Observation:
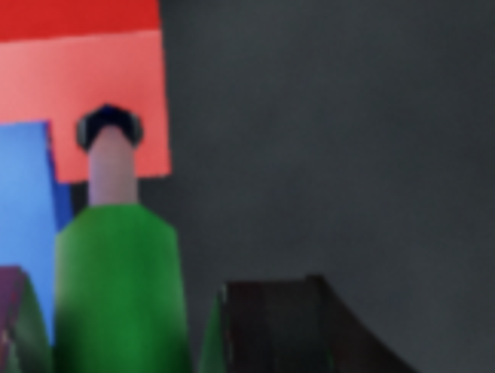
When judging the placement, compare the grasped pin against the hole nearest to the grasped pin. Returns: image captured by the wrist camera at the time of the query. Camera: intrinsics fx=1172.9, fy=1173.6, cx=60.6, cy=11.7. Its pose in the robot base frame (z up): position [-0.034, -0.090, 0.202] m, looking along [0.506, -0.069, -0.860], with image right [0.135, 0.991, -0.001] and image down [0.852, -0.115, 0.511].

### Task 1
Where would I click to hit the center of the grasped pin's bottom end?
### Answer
[110, 133]
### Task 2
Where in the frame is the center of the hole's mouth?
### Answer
[109, 134]
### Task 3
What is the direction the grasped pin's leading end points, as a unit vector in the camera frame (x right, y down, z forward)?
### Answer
[0.01, -0.47, 0.88]
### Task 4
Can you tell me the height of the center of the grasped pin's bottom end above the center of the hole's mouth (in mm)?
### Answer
2.0 mm
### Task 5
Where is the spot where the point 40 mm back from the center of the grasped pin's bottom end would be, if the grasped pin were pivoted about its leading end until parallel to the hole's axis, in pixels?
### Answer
[123, 359]
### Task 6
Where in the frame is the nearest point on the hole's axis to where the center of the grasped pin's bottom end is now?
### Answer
[109, 143]
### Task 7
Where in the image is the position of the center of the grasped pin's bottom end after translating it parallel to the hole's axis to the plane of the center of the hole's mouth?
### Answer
[110, 124]
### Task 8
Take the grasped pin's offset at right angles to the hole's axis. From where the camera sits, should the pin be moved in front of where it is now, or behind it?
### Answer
behind
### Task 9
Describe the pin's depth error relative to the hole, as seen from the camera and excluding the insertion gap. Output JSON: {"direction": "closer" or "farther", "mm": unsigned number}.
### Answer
{"direction": "closer", "mm": 1.7}
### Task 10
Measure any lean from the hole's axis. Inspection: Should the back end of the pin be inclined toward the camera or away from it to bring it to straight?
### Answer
The back end should be inclined 2.7° away from the camera.
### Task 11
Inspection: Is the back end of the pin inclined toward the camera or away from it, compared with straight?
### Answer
The back end is inclined 2.7° toward the camera.
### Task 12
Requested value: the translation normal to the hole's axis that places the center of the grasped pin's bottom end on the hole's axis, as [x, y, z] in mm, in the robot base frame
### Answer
[1.6, -0.3, 0.0]
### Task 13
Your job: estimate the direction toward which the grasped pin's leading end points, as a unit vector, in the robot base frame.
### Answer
[0.05, 0.00, -1.00]
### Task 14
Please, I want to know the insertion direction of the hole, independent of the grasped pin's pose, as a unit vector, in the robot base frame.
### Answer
[0.00, 0.00, -1.00]
